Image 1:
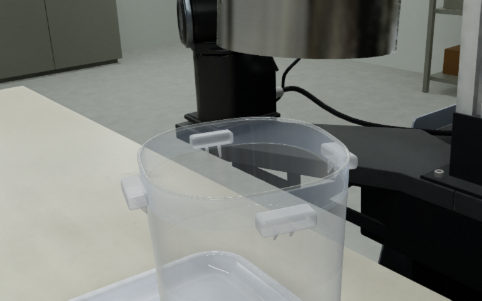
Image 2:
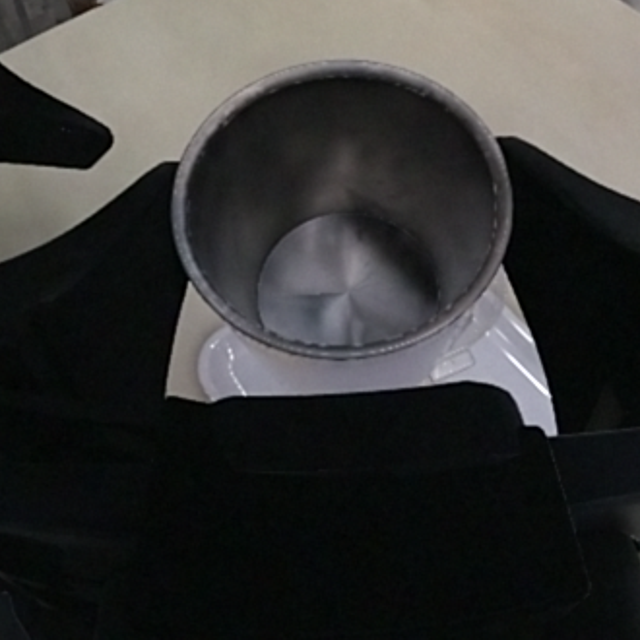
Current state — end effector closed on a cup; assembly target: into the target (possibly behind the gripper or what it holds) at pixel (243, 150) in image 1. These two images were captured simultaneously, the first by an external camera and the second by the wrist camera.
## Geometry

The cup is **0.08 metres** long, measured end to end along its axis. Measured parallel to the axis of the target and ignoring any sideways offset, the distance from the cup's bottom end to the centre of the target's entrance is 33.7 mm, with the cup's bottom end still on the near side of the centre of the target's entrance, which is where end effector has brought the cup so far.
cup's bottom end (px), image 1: [305, 44]
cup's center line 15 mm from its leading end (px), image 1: [307, 5]
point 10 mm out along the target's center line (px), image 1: [242, 125]
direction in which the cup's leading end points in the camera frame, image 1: [-0.02, 0.95, 0.31]
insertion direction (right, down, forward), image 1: [0.04, 0.93, 0.36]
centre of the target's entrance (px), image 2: [408, 270]
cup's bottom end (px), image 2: [349, 304]
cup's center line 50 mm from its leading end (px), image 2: [344, 245]
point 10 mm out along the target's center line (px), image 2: [412, 260]
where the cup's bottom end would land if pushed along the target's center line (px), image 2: [346, 333]
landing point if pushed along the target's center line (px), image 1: [304, 126]

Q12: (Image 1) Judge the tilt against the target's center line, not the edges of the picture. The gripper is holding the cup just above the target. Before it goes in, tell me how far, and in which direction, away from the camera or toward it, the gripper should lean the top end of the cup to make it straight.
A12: 3 degrees, toward the camera

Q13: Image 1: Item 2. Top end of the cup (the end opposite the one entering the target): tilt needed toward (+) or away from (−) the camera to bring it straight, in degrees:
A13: 3°

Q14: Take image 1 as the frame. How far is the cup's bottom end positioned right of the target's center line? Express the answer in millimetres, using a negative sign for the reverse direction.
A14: 24

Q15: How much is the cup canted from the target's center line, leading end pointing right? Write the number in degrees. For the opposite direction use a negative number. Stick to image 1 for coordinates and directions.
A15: -3

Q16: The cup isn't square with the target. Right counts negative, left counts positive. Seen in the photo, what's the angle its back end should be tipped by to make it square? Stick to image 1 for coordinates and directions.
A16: 3°

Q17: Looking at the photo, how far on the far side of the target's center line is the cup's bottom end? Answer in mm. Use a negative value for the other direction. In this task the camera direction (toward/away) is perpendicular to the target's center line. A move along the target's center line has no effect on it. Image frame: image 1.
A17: 27

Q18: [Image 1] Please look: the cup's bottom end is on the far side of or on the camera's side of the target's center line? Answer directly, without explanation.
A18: far side

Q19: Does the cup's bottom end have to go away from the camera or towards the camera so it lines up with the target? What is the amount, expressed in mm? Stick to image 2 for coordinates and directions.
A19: away, 32 mm

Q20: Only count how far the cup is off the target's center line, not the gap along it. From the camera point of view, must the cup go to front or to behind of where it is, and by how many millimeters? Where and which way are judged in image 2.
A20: To behind, 32 mm

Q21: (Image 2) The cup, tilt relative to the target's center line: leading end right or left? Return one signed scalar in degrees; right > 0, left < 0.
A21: 2

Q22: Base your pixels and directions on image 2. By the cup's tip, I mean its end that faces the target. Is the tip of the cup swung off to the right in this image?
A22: Yes.
